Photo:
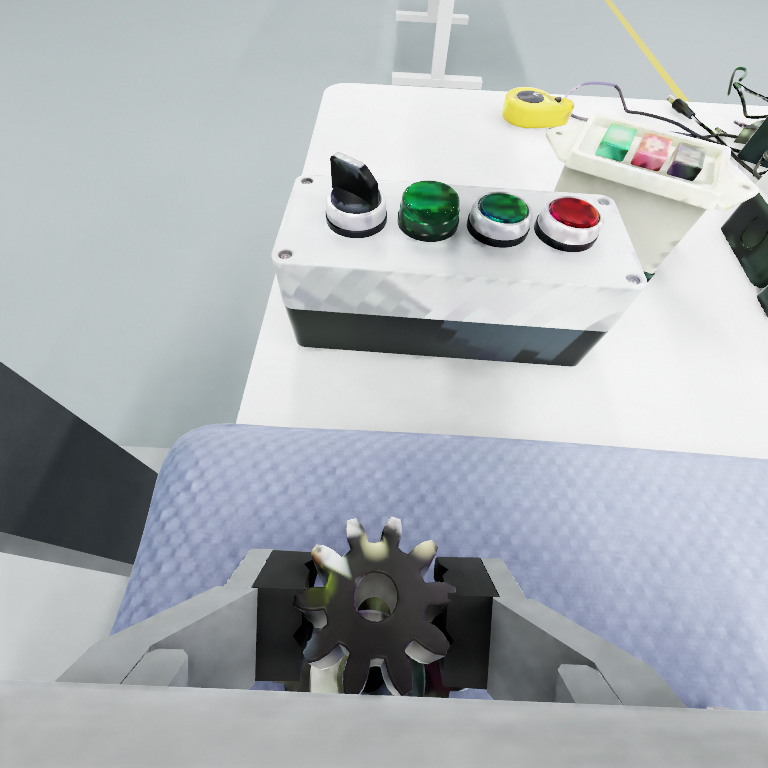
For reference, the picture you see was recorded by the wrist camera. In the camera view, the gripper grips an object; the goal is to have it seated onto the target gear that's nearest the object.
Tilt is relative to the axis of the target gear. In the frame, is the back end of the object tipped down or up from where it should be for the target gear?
up
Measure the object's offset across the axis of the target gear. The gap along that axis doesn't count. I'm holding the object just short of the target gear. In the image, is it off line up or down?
up
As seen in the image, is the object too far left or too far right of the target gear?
Too far right
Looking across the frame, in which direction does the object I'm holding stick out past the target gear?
To the right.
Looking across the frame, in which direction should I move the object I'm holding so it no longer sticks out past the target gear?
To the left.
